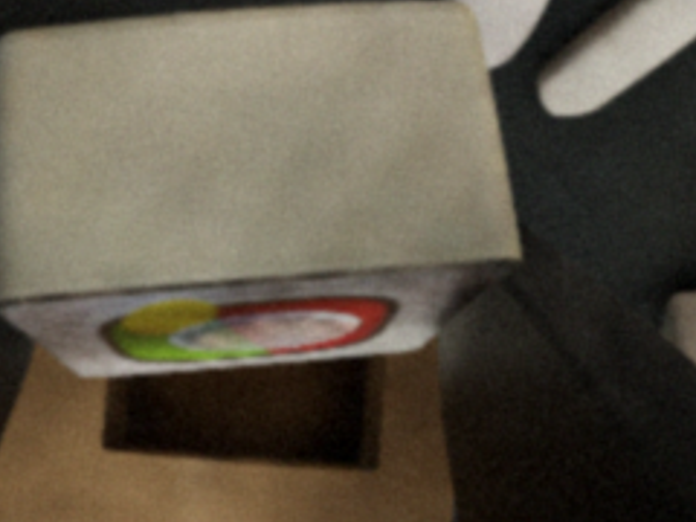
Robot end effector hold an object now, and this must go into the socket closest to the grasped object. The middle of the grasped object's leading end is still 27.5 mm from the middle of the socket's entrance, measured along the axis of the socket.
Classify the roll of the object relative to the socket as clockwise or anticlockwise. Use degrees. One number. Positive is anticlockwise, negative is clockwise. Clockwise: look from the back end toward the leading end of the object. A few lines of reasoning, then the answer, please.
Across its leading end, its midline runs from (76, 281) to (405, 255)
Matched to the socket, that would run from (78, 256) to (406, 281)
So it's rolled about 9° anticlockwise
So: +9
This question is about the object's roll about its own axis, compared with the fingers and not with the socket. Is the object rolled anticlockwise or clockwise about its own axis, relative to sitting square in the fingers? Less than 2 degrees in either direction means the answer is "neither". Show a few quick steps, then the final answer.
Across its leading end, its midline runs from (76, 281) to (405, 255)
Square in the fingers, that would run from (78, 253) to (406, 284)
So it's rolled about 10° anticlockwise
So: anticlockwise
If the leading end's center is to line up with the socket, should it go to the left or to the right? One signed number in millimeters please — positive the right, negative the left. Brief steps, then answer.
Leading end at (241, 268), socket at (246, 379)
Gap along the axis ≈ 27.5 mm
Pushed straight in, it lands at (244, 302)
Its miss has a component of 1.5 px to the left
Scale that way ≈ 7.16 px/mm
Offset = 1.5 / 7.16 = 0.2 mm
So: +0.2
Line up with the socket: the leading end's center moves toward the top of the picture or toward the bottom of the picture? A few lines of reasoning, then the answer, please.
Leading end at (241, 268), socket at (246, 379)
Gap along the axis ≈ 27.5 mm
Pushed straight in, it lands at (244, 302)
Its miss has a component of 76.5 px toward the top of the picture
Scale that way ≈ 7.12 px/mm
Offset = 76.5 / 7.12 = 10.7 mm
So: down
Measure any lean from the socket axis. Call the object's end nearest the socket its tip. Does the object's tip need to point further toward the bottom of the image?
No
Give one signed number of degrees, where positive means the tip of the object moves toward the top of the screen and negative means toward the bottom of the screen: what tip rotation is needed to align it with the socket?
5
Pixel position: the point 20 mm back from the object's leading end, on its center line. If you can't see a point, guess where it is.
(240, 209)
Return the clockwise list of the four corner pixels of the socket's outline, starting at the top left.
(116, 285), (389, 307), (378, 472), (101, 450)
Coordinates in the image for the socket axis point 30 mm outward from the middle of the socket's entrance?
(243, 364)
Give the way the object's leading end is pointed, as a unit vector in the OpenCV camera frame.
[-0.01, 0.21, 0.98]
